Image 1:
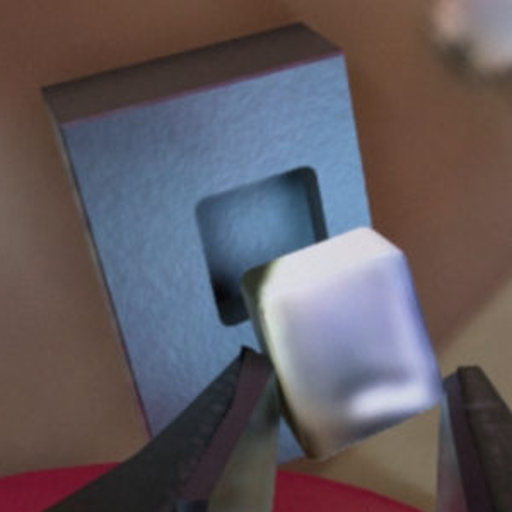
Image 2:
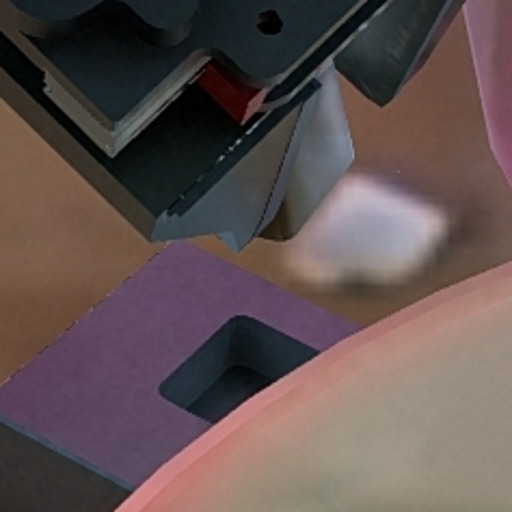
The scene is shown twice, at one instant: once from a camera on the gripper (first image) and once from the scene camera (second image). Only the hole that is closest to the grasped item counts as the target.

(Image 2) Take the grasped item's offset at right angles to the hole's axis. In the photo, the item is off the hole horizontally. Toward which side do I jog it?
The right side

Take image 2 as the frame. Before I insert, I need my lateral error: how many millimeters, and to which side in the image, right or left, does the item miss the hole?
2.9 mm, left

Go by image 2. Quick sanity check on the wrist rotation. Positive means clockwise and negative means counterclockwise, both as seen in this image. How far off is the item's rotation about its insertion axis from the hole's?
-3°

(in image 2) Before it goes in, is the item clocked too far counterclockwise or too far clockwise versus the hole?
counterclockwise

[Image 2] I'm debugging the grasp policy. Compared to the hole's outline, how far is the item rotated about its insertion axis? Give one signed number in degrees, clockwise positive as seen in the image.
-3°

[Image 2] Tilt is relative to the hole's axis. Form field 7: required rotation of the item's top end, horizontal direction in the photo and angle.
Right, 13°

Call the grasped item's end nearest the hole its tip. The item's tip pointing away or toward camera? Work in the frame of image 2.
toward

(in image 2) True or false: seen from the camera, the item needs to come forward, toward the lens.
True

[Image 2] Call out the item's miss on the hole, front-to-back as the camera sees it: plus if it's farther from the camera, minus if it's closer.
+0.6 mm
